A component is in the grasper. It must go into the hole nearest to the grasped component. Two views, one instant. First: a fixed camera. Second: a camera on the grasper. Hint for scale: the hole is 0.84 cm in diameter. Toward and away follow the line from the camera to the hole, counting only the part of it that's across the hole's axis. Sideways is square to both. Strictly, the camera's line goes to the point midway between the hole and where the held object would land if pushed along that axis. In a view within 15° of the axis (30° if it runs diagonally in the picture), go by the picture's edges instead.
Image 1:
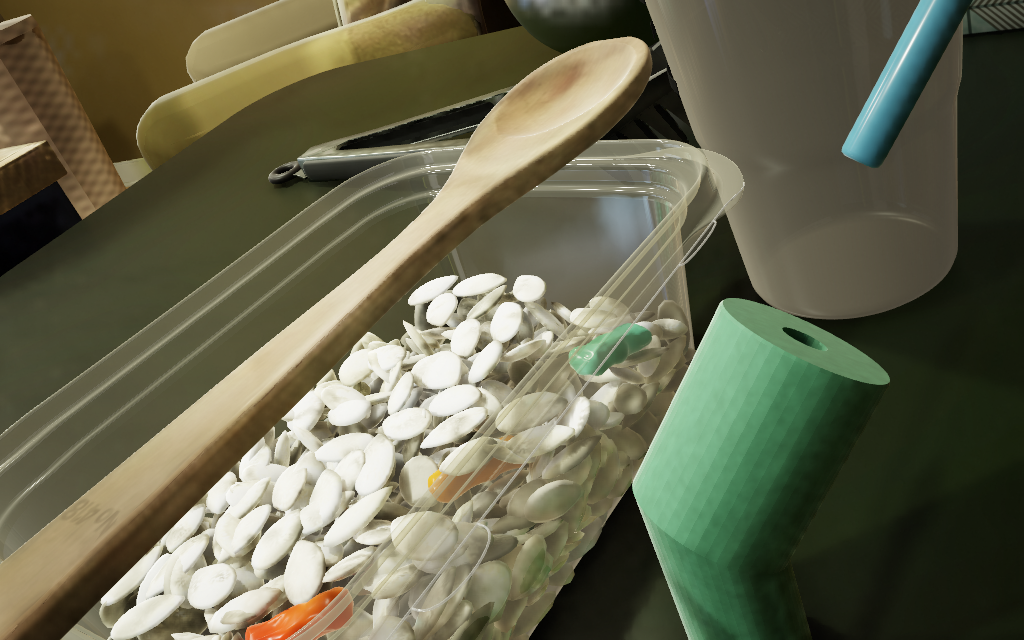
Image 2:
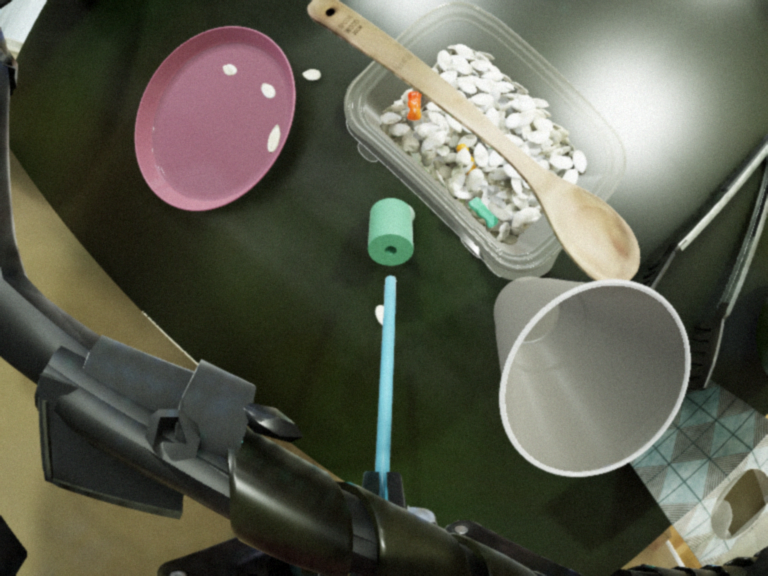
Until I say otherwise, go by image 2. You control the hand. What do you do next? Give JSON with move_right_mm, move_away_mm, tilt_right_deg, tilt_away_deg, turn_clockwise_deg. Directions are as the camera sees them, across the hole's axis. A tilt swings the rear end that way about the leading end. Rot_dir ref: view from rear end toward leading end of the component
{"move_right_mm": -0.2, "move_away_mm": 6.1, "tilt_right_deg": 1, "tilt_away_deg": -1, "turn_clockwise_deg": 0}
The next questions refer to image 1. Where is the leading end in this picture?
[858, 162]
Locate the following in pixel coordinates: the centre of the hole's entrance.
[804, 338]
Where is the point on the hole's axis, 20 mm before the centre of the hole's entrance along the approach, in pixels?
[860, 233]
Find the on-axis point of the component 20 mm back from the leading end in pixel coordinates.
[923, 42]
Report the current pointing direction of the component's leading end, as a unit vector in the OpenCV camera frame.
[-0.38, 0.87, 0.33]
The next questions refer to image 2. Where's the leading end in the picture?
[390, 278]
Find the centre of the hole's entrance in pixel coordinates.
[390, 250]
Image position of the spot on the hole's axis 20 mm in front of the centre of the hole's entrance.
[390, 272]
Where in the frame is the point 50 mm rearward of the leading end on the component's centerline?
[387, 349]
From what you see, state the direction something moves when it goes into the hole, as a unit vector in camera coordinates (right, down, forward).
[0.02, -0.77, 0.63]
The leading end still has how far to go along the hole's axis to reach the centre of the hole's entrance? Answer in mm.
30 mm
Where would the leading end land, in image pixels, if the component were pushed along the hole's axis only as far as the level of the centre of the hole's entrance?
[391, 244]
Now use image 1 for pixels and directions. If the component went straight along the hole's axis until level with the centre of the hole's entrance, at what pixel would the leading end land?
[773, 327]
